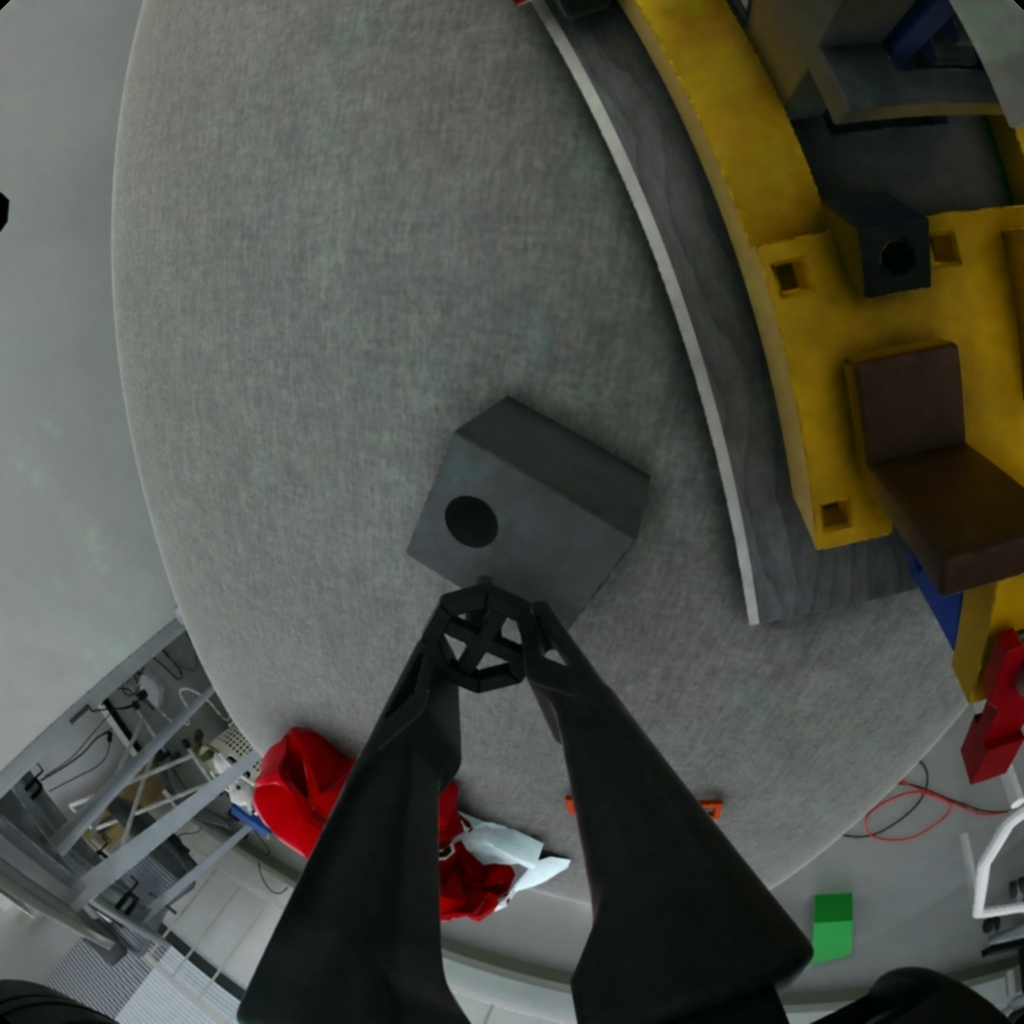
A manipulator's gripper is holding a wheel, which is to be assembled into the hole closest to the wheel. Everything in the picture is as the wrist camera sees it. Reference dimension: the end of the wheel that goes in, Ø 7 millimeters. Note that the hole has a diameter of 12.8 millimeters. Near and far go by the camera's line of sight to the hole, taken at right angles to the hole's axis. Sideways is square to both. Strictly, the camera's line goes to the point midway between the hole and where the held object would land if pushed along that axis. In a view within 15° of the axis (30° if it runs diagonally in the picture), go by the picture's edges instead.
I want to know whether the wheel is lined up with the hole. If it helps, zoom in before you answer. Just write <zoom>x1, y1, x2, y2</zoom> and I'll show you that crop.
<zoom>360, 470, 590, 700</zoom>
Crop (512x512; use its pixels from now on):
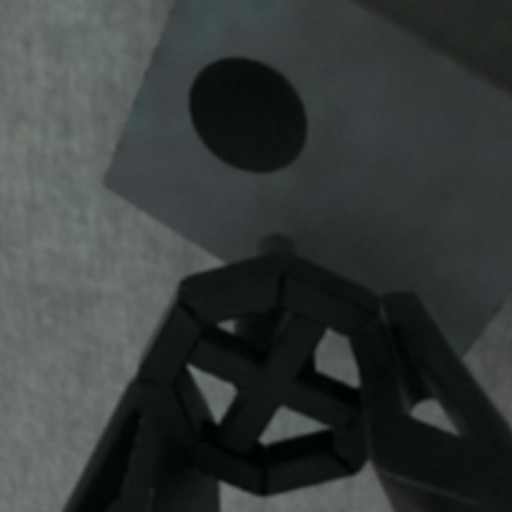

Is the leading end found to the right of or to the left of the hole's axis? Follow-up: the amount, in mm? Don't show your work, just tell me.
right, 10.2 mm

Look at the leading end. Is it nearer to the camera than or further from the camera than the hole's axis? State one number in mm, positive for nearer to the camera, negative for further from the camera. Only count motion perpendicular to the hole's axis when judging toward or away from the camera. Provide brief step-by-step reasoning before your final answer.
Leading end at (276, 243), hole at (247, 116)
Gap along the axis ≈ 3.3 mm
Pushed straight in, it lands at (288, 226)
Its miss has a component of 61.5 px further from the camera
Scale that way ≈ 7.79 px/mm
Offset = 61.5 / 7.79 = 7.9 mm
Answer: -7.9

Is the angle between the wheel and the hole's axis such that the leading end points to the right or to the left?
left

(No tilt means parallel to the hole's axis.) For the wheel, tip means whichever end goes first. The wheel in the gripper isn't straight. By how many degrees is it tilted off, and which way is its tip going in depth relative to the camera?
20°, tip away from the camera

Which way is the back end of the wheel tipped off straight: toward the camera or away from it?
The back end is tipped toward the camera.
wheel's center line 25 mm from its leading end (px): (272, 374)
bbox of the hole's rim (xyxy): [189, 57, 307, 172]
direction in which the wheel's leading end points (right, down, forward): [-0.04, -0.29, 0.95]
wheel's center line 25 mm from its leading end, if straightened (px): (166, 402)
